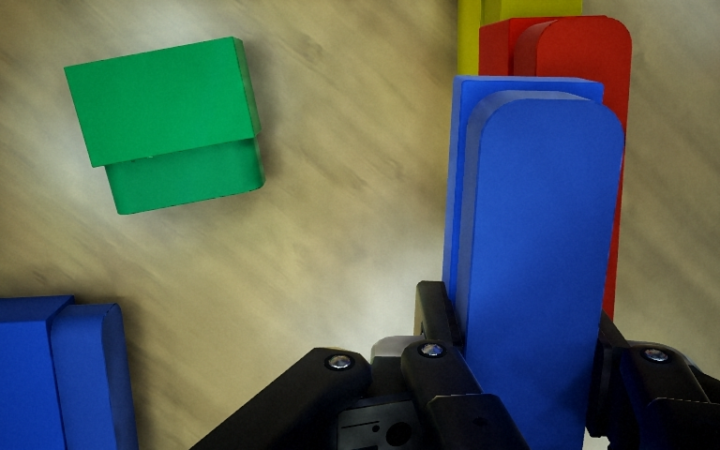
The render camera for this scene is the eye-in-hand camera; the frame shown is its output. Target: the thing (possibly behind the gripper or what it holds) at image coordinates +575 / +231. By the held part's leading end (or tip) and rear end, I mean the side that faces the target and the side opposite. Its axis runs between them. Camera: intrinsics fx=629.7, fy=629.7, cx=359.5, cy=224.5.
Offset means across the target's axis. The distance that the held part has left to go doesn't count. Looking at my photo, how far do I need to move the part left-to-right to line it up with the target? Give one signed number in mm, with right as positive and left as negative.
+28.2 mm

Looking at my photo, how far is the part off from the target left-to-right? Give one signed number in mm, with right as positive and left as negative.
-28.2 mm

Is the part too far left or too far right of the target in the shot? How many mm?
Left, 28.2 mm

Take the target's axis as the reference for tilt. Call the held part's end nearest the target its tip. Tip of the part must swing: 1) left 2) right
1

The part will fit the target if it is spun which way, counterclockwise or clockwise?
counterclockwise

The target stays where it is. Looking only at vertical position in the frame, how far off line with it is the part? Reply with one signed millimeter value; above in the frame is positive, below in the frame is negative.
-17.7 mm

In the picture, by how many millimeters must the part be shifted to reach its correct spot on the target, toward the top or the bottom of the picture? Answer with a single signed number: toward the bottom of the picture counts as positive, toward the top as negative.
-17.7 mm

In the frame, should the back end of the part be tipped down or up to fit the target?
up

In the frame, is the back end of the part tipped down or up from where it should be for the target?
down

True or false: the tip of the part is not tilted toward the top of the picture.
False
